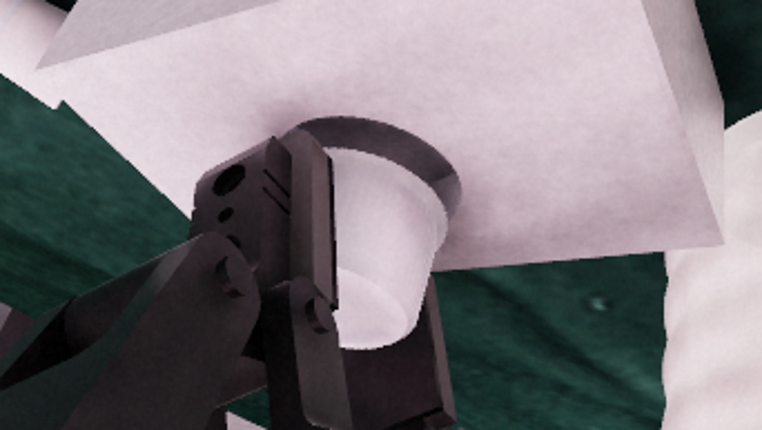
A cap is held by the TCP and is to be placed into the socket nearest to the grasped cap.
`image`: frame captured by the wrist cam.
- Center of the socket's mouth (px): [367, 181]
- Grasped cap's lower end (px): [358, 208]
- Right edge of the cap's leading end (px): [445, 235]
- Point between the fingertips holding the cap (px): [328, 248]
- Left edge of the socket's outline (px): [274, 154]
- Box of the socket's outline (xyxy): [274, 116, 462, 236]
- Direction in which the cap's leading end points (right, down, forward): [0.21, -0.79, 0.58]
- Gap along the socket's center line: 2.6 mm
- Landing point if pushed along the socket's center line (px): [361, 197]

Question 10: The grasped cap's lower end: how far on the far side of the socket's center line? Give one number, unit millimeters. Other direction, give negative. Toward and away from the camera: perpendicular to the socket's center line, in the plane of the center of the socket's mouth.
5.7

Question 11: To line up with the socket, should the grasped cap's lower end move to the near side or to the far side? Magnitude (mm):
5.7 mm to the near side

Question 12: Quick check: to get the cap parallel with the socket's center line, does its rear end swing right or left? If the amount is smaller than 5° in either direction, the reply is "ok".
ok

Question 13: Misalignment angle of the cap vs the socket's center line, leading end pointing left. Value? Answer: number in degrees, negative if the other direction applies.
-1
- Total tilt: 1°
